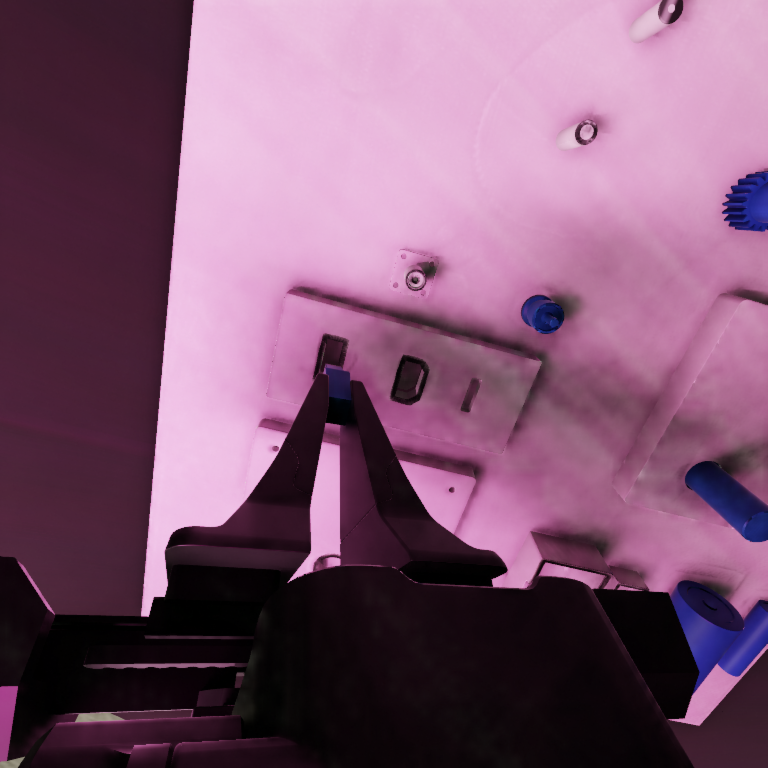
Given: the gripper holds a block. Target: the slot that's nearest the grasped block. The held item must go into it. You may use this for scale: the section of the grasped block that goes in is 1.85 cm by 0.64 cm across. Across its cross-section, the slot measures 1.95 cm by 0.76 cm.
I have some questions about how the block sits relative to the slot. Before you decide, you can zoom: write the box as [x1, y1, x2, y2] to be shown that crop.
[260, 330, 400, 470]
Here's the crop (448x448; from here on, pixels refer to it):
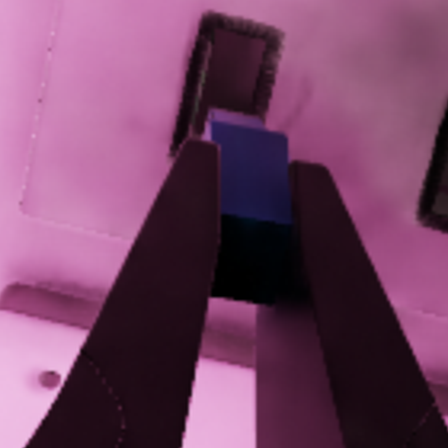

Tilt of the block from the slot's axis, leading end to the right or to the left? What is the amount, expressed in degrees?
11° left

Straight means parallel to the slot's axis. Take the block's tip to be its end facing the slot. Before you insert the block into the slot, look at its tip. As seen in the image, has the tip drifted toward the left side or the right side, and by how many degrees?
The left side, 11 degrees

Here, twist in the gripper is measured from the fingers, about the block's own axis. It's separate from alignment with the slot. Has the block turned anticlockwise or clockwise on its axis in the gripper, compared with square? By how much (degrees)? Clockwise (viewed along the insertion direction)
0°

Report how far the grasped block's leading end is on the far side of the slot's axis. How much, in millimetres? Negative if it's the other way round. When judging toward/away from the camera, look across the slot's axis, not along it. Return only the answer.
3.1

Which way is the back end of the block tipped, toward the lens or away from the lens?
Toward the lens

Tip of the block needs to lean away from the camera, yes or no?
No
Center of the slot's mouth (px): (224, 98)
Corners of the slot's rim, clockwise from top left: (212, 26), (266, 40), (235, 168), (182, 155)
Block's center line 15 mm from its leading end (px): (232, 222)
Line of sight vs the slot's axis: 21°
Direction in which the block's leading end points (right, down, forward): [-0.22, -0.32, 0.92]
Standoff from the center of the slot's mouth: 20.4 mm
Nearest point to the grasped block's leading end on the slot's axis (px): (205, 152)
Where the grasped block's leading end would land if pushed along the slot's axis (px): (236, 124)
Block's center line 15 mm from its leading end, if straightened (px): (203, 230)
